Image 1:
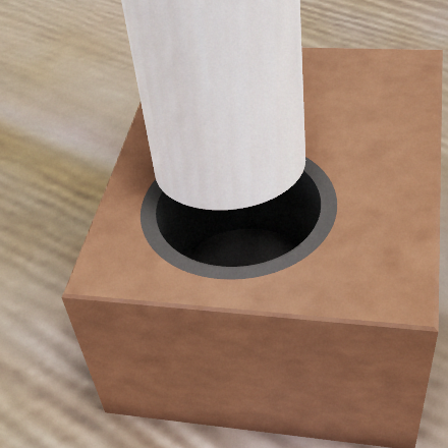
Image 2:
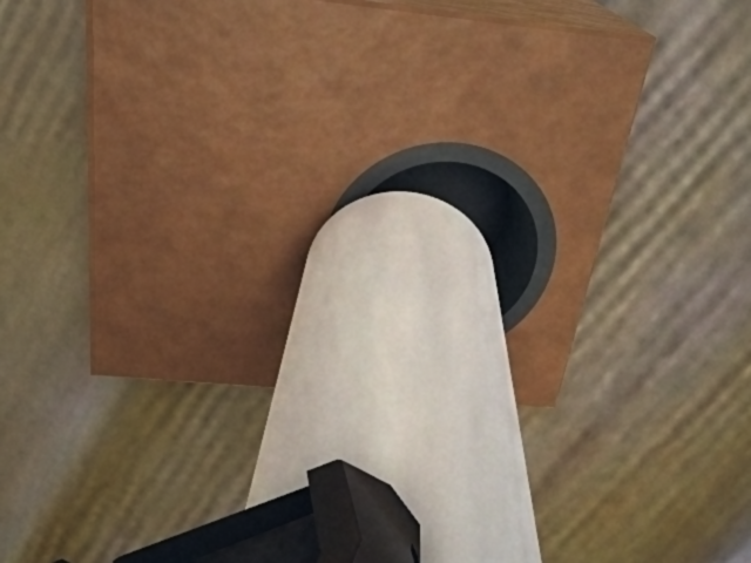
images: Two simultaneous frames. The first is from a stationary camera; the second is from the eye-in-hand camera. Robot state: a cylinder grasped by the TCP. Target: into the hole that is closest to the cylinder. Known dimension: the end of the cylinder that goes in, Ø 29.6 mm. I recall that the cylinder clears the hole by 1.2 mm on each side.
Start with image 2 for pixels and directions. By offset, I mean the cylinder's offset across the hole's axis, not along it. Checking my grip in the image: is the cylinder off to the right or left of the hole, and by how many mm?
Left, 7.1 mm

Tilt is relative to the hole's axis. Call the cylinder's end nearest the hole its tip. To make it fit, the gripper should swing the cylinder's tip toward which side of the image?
Left

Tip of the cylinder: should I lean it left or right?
Left.
